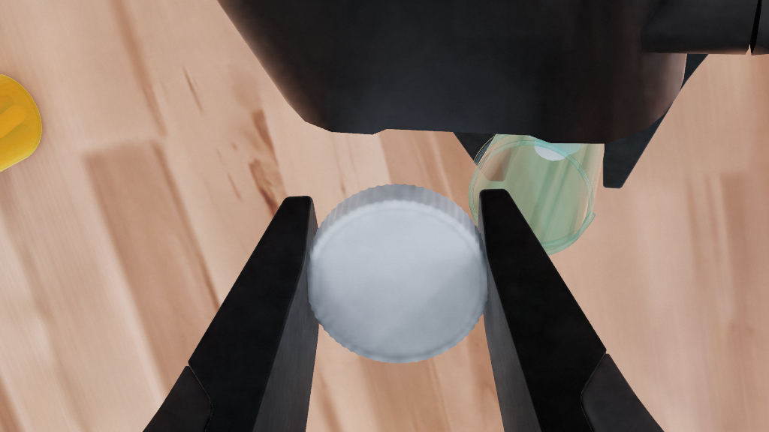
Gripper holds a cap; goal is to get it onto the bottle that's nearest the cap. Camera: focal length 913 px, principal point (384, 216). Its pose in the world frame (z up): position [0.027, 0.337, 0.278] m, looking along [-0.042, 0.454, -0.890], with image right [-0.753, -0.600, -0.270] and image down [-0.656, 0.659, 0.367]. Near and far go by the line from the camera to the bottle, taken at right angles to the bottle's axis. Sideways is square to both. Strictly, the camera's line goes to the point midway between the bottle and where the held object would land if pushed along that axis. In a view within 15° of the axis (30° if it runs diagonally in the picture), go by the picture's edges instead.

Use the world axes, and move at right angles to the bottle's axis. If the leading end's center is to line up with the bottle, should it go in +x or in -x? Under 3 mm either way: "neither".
-x
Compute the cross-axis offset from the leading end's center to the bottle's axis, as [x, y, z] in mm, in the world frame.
[-13.0, -7.2, 0.0]
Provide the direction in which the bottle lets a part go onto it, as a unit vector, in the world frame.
[0.00, 0.00, -1.00]
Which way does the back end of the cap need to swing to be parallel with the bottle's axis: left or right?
Left
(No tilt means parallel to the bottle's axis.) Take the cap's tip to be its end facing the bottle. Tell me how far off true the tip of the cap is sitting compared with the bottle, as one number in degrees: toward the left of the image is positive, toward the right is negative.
13°
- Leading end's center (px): (398, 265)
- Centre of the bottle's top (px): (529, 200)
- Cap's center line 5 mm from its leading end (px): (397, 280)
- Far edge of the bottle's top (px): (503, 251)
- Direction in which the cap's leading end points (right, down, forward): [0.04, -0.40, 0.92]
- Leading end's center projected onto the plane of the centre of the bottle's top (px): (450, 180)
